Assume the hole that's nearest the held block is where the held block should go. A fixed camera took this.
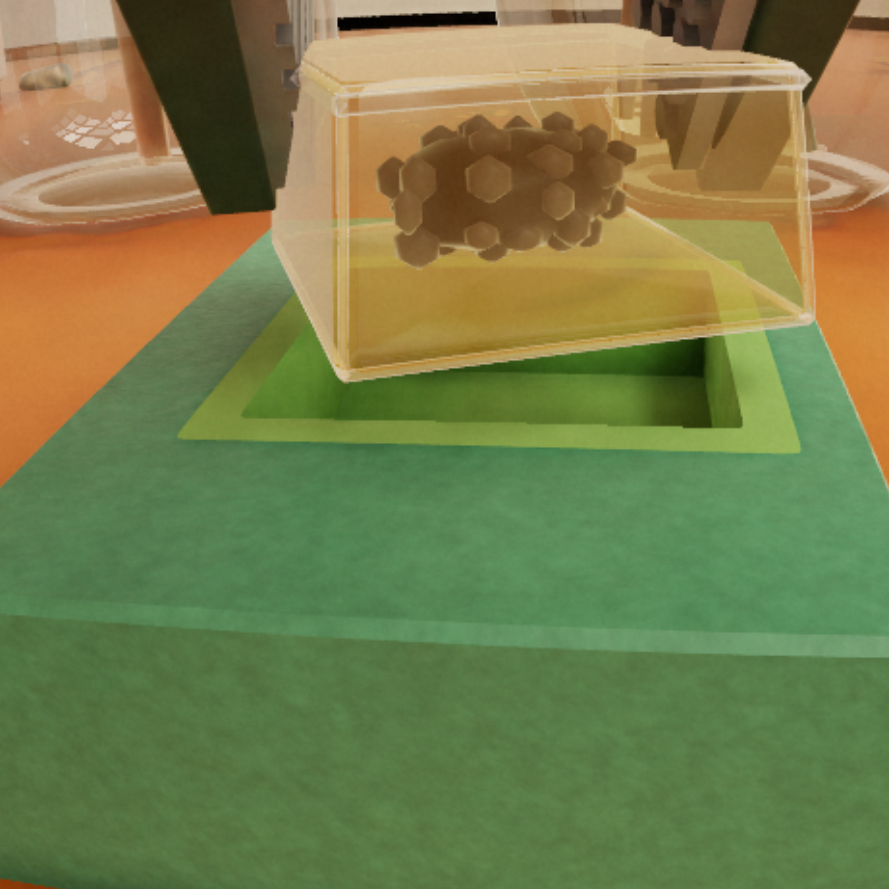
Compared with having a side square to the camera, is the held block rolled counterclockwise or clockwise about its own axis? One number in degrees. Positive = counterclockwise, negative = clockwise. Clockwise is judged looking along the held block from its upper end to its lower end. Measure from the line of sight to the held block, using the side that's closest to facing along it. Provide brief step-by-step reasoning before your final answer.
Across its lower end, its midline runs from [298, 302] to [705, 257]
Square to the camera, that would run from [298, 283] to [724, 274]
So it's rolled about 17° counterclockwise
So: 17
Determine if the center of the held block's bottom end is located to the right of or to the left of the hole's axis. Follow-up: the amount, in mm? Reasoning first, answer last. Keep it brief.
Lower end at [511, 276], hole at [510, 330]
Gap along the axis ≈ 4.4 mm
Pushed straight in, it lands at [513, 337]
Its miss has a component of 2.9 px right
Scale that way ≈ 14.25 px/mm
Offset = 2.9 / 14.25 = 0.2 mm
So: 0.2 mm right
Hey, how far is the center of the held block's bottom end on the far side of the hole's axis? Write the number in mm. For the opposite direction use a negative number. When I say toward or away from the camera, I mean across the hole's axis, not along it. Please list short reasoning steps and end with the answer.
Lower end at [511, 276], hole at [510, 330]
Gap along the axis ≈ 4.4 mm
Pushed straight in, it lands at [513, 337]
Its miss has a component of 7.2 px to the near side
Scale that way ≈ 4.72 px/mm
Offset = 7.2 / 4.72 = 1.5 mm
So: -1.5
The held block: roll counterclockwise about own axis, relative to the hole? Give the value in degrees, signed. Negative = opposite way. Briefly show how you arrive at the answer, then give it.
Across its lower end, its midline runs from [298, 302] to [705, 257]
Matched to the hole, that would run from [303, 277] to [727, 280]
So it's rolled about 23° counterclockwise
So: 23
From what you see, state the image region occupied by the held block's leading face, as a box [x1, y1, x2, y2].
[270, 208, 818, 386]
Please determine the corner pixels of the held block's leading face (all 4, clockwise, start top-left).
[270, 245], [622, 208], [818, 326], [338, 386]
